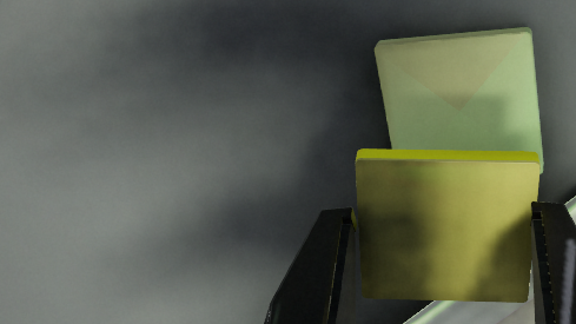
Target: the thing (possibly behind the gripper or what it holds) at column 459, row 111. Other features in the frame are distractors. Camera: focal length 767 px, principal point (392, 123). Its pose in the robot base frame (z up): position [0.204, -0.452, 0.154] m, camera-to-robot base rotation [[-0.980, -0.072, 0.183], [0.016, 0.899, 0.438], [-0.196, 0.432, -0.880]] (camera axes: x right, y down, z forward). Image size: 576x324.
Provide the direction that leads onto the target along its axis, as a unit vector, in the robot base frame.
[0.00, 0.00, -1.00]
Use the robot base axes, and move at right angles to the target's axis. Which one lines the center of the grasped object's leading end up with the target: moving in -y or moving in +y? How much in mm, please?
9.4 mm -y
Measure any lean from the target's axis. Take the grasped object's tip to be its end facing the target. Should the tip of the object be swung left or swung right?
It should be swung right.
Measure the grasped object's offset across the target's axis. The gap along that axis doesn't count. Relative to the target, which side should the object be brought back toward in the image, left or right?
Left
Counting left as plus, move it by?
2.4 mm
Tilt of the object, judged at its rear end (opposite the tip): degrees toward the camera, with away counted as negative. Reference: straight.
-2.2°
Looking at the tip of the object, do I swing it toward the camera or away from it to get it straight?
Away
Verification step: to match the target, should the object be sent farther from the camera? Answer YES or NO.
NO
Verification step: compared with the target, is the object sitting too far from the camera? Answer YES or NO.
YES
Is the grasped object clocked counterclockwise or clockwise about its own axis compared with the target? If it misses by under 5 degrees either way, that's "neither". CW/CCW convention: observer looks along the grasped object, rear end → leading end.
clockwise
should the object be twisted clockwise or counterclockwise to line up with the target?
counterclockwise
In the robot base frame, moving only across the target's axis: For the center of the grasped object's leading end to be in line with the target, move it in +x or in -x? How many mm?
0.5 mm +x
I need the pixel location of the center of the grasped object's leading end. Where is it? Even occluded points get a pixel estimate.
(445, 222)
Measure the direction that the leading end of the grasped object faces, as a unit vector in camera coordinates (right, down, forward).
[0.06, -0.50, 0.87]
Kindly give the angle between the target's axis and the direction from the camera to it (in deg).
25.7
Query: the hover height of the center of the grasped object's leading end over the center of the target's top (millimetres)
20.8
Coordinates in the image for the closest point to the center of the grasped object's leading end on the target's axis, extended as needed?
(443, 169)
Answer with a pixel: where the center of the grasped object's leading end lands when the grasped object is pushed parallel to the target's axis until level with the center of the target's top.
(461, 159)
